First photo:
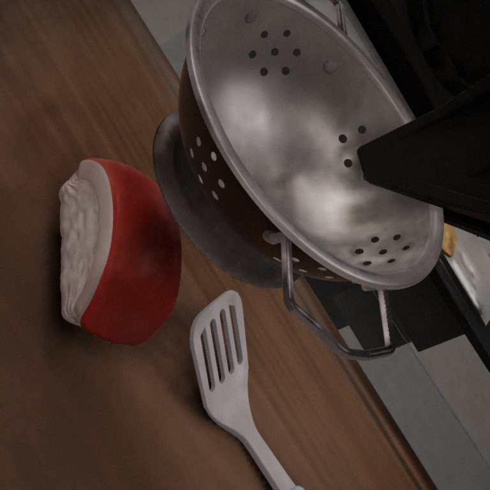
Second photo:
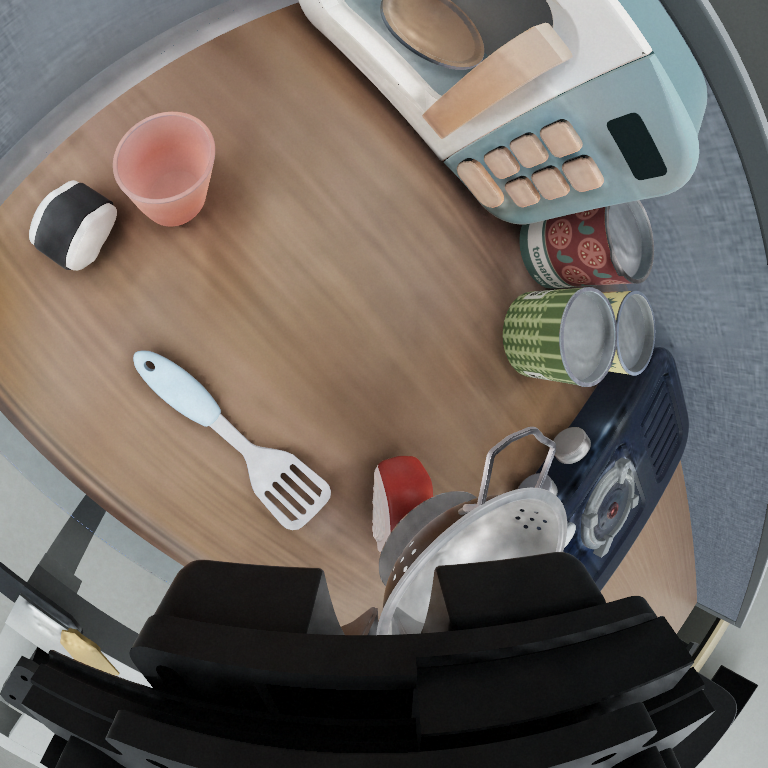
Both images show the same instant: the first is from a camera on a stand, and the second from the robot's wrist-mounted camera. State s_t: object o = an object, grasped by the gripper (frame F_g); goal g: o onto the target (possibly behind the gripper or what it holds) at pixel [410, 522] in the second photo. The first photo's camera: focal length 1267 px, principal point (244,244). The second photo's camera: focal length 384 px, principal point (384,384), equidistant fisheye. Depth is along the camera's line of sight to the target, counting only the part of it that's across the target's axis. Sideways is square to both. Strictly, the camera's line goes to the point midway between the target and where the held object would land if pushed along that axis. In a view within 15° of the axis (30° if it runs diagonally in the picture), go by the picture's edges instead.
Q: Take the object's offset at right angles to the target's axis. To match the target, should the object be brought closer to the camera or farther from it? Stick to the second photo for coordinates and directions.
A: Farther

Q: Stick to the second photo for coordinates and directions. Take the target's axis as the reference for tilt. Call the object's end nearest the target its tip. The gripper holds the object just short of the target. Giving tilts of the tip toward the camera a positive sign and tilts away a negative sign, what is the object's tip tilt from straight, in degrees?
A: +7°

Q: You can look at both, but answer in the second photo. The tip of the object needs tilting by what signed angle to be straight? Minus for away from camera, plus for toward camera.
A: -7°
